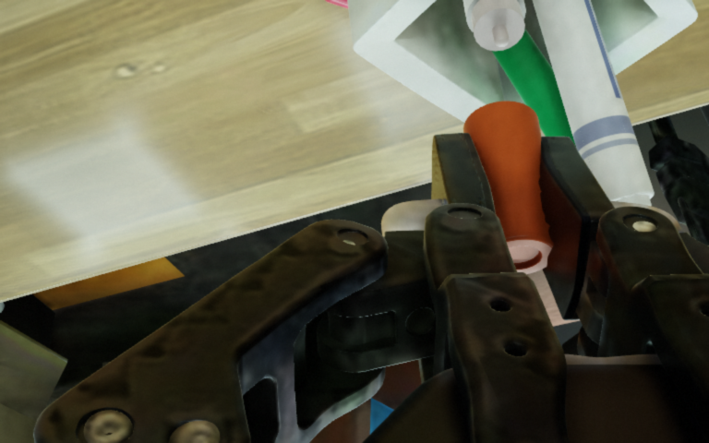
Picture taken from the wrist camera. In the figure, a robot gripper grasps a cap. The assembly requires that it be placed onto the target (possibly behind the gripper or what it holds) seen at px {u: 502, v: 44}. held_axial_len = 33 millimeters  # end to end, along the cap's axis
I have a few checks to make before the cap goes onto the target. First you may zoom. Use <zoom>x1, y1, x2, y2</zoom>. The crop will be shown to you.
<zoom>300, 0, 620, 320</zoom>
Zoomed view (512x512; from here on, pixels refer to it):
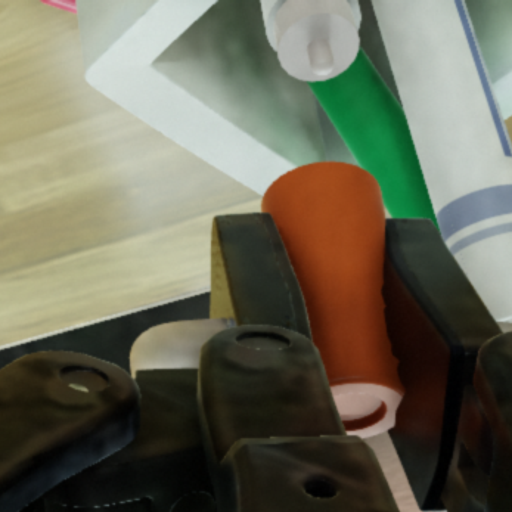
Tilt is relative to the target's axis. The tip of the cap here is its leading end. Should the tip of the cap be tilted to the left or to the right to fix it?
The tip should be tilted to the left.
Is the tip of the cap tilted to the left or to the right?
The tip is tilted to the right.
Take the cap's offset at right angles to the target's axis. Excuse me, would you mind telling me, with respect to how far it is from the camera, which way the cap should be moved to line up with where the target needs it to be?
Farther from the camera
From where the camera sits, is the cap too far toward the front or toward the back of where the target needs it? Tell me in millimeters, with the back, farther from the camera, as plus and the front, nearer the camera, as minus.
-2.6 mm
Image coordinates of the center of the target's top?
(323, 71)
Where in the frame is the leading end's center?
(320, 200)
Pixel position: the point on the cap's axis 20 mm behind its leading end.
(337, 323)
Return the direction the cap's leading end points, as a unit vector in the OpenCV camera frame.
[0.00, -0.84, 0.55]
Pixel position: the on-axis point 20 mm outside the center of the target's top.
(349, 172)
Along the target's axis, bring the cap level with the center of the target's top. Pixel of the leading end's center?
(290, 67)
